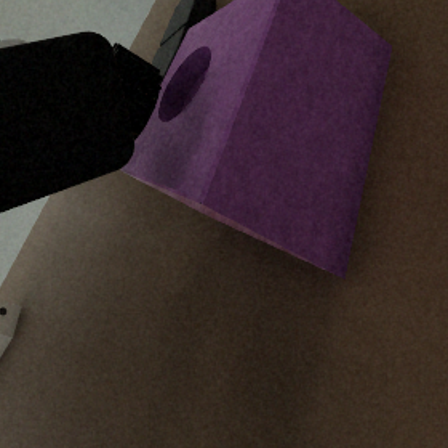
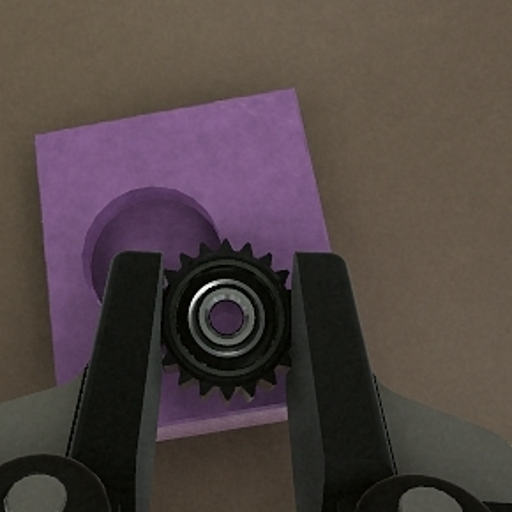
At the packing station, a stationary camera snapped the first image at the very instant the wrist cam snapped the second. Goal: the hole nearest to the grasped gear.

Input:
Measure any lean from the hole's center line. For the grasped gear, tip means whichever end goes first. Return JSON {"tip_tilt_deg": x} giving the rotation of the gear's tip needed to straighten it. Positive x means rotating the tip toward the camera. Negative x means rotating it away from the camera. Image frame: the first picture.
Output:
{"tip_tilt_deg": 5}

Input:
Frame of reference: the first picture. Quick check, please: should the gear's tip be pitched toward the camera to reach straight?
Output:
Yes

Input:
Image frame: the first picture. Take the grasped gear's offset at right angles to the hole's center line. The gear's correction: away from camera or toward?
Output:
Away from the camera.

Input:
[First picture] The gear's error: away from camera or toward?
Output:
Toward the camera.

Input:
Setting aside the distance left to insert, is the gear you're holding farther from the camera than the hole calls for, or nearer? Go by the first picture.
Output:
Nearer

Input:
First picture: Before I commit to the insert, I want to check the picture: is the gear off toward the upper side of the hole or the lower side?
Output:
It's off toward the lower side in the picture.

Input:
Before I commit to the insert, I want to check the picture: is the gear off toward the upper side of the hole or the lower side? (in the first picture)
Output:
It's off toward the lower side in the picture.
